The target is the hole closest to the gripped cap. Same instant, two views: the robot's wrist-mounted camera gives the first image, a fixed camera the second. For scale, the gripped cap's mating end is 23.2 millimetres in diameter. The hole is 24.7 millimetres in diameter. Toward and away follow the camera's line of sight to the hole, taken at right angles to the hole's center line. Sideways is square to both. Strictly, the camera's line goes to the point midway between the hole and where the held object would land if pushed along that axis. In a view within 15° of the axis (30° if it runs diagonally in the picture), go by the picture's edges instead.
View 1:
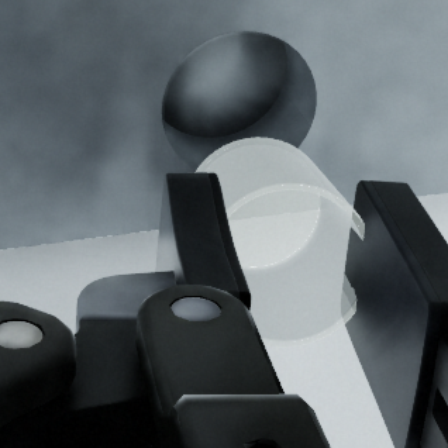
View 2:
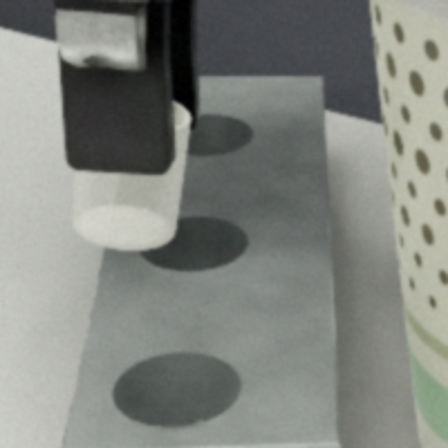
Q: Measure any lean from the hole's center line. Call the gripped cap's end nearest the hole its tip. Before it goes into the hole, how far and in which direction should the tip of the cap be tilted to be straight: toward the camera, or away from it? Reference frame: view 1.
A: 10.4° toward the camera
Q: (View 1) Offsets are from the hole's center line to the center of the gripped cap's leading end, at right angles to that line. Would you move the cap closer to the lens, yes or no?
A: Yes
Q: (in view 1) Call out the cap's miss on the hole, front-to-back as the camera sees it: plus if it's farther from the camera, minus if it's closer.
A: +14 mm
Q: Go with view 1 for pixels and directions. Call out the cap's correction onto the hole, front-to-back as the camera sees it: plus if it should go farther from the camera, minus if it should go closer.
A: -14 mm
